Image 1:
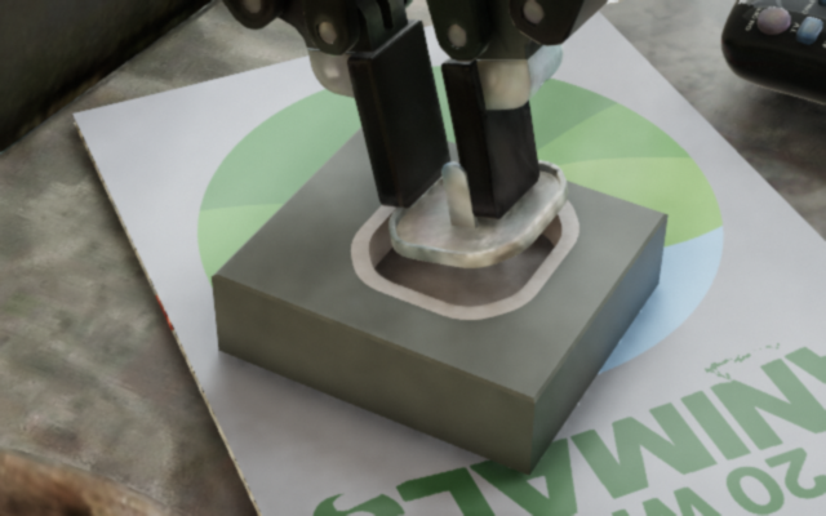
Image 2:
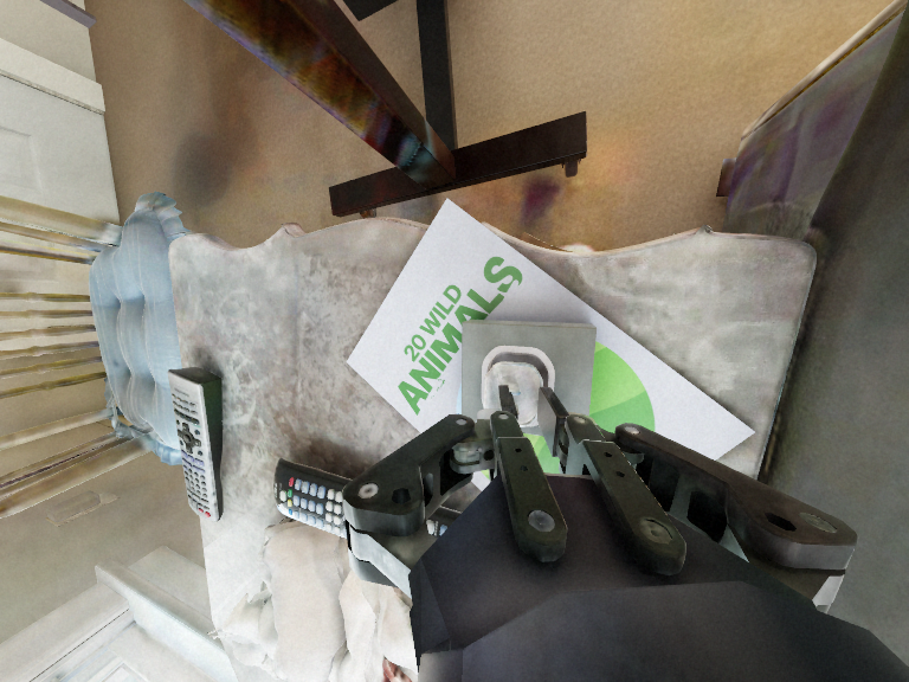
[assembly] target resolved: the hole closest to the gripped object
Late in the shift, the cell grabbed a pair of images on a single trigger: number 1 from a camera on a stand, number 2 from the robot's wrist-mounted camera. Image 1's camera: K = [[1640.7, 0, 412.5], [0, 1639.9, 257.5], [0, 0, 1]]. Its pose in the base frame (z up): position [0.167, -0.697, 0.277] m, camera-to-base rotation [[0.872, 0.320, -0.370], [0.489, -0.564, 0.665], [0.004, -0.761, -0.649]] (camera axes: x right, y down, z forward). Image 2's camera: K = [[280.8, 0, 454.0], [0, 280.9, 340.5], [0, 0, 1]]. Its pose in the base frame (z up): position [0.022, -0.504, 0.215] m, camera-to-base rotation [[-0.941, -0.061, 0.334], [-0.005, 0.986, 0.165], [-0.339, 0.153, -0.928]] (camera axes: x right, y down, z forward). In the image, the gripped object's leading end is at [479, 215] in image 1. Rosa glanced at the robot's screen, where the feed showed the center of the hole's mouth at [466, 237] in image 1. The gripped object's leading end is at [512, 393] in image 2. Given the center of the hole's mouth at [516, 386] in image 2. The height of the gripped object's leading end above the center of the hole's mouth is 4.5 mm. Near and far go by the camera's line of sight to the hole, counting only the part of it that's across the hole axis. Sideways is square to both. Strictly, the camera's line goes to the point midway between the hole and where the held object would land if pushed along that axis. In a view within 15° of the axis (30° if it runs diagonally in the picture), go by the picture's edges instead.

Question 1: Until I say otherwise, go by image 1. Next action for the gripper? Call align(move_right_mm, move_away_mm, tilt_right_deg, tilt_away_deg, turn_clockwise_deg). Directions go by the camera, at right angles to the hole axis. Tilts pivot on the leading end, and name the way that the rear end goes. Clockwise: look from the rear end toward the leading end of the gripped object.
align(-2.9, -2.2, 11, -7, 0)

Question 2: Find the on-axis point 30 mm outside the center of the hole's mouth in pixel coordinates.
[469, 126]

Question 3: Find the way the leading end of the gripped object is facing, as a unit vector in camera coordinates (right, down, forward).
[0.18, 0.83, 0.53]

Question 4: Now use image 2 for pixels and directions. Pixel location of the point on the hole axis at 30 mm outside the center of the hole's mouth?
[508, 404]

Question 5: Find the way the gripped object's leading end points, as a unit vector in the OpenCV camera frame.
[0.12, -0.19, 0.98]

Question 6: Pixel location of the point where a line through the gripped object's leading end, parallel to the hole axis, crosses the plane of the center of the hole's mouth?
[513, 391]

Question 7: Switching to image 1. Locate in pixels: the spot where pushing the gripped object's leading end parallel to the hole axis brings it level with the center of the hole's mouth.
[479, 231]

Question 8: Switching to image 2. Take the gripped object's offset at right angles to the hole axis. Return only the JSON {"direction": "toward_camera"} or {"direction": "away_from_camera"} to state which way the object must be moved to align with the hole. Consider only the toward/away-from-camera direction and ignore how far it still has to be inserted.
{"direction": "toward_camera"}

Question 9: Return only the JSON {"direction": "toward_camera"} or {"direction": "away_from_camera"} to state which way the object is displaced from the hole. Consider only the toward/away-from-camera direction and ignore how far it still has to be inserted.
{"direction": "away_from_camera"}
